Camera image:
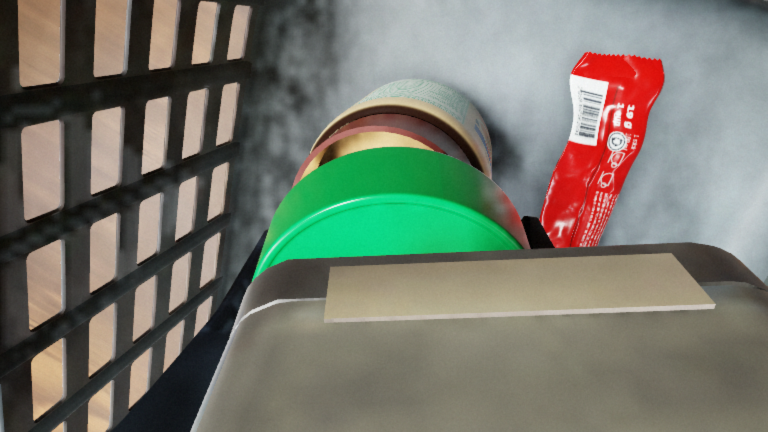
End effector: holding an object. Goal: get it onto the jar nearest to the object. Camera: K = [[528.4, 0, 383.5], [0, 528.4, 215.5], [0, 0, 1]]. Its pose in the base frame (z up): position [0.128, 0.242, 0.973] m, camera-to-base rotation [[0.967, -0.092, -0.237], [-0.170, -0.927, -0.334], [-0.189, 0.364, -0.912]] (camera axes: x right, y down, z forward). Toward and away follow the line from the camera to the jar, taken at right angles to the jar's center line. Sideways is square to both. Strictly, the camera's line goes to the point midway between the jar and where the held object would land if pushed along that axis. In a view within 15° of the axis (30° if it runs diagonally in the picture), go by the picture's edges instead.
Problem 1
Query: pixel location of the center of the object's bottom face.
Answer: (395, 264)
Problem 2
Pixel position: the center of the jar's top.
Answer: (380, 221)
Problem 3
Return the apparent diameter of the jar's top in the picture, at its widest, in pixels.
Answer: 194 px
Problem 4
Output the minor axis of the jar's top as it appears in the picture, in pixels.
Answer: 174 px
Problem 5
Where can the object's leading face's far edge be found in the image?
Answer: (352, 350)
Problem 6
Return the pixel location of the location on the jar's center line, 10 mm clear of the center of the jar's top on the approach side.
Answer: (373, 233)
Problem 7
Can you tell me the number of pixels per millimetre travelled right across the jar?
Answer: 3.2
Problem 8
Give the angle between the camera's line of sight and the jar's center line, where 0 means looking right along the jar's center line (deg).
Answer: 25 degrees
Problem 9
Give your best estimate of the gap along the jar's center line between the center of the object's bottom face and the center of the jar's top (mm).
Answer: 29 mm
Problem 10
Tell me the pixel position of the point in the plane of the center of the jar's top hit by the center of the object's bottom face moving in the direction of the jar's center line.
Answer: (411, 222)
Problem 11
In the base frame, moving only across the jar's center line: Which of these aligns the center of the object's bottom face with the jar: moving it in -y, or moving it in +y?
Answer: +y
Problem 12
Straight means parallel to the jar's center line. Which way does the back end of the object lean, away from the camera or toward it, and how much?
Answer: Away from the camera, 6 degrees.
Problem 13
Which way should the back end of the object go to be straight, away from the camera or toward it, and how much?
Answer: Toward the camera, 6 degrees.
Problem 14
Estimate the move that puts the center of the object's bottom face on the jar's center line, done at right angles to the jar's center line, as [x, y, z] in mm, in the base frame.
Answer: [-9.6, 1.4, 0.0]
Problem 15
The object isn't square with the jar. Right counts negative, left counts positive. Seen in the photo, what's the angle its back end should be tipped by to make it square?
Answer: 13°
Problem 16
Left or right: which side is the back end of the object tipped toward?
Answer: Right
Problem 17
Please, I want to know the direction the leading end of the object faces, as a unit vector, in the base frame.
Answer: [-0.13, 0.20, -0.97]
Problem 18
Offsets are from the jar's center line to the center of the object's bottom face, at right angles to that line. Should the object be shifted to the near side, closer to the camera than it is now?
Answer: No
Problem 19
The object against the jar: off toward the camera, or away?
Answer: toward the camera
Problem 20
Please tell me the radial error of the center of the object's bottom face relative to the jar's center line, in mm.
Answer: 10 mm
